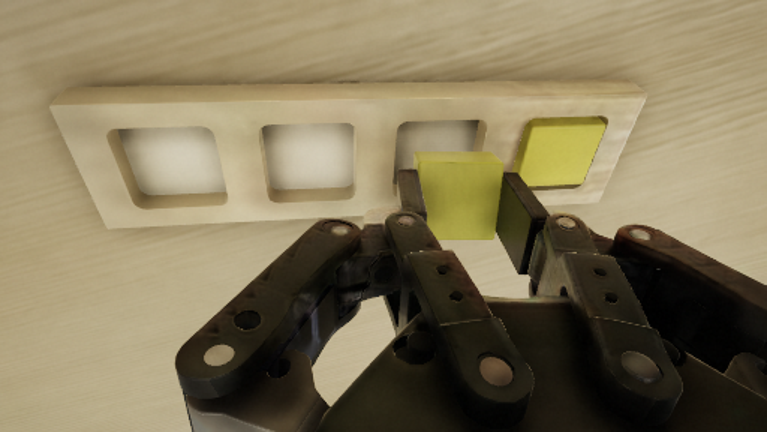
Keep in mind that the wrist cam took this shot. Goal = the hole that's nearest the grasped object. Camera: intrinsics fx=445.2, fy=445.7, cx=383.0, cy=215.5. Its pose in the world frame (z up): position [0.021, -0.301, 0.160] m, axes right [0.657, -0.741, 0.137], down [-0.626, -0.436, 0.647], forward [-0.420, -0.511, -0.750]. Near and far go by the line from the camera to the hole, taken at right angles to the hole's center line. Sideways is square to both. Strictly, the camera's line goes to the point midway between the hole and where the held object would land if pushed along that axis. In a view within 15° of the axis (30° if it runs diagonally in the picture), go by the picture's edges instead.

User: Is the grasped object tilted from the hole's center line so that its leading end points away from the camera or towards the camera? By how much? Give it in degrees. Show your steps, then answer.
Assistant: If it were straight, the grasped object would be seen about 41° from end-on
It's seen about 22° from end-on
Its back end leans 41 - 22 = 19° towards the camera, so its leading end points away from the camera
Final answer: 19 degrees away
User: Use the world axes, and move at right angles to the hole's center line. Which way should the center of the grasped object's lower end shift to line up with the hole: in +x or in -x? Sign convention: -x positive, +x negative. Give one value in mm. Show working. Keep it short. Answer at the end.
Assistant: Move right ≈ -0.3 mm, along [0.90, -0.43, 0.00]
Move away from the camera ≈ -8.4 mm, along [-0.43, -0.90, 0.00]
x: -0.3 × 0.9 + -8.4 × -0.43 = 3.3 mm
Final answer: -3.3
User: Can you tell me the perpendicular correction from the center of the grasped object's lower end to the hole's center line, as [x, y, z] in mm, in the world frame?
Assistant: [3.3, 7.7, 0.0]
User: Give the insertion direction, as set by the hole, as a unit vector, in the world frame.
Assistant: [0.00, 0.00, -1.00]
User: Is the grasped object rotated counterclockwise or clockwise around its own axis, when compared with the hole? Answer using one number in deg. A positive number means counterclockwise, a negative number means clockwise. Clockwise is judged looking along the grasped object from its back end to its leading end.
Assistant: 0
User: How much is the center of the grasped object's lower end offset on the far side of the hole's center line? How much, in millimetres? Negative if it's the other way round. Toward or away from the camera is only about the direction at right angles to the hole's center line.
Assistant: 8.4
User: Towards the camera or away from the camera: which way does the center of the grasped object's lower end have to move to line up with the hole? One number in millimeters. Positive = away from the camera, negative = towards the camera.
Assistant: -8.4
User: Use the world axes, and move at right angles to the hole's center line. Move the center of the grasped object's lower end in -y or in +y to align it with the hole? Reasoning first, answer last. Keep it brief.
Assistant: Move right ≈ -0.3 mm, along [0.90, -0.43, 0.00]
Move away from the camera ≈ -8.4 mm, along [-0.43, -0.90, 0.00]
y: -0.3 × -0.43 + -8.4 × -0.9 = 7.7 mm
Final answer: +y
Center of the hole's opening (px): (437, 160)
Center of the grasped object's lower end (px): (450, 188)
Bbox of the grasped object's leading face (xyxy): [410, 150, 492, 223]
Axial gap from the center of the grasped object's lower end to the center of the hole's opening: 8.9 mm
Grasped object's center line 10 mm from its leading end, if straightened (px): (456, 204)
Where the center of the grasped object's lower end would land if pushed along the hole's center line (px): (444, 175)
